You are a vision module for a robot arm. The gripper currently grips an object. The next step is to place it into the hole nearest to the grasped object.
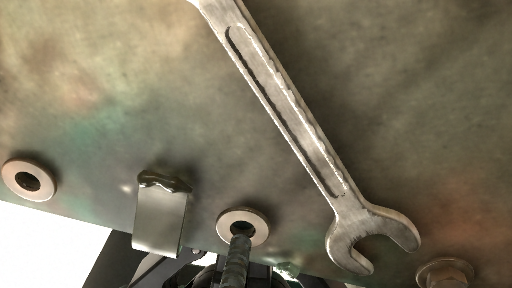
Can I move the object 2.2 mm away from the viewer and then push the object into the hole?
Not yet. That move goes the wrong way. Tilt the object's back end 10° away from the viewer, pivoting on its leading end. Move the object 2.2 mm toward the viewer. Then push it straight in.
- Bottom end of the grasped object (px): (241, 241)
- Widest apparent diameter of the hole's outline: 26 px
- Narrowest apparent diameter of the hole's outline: 18 px
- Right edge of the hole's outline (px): (255, 232)
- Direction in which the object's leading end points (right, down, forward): [0.09, -0.42, 0.90]
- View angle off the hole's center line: 46°
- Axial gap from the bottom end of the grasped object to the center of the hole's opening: 4.7 mm
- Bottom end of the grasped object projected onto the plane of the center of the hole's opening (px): (242, 233)
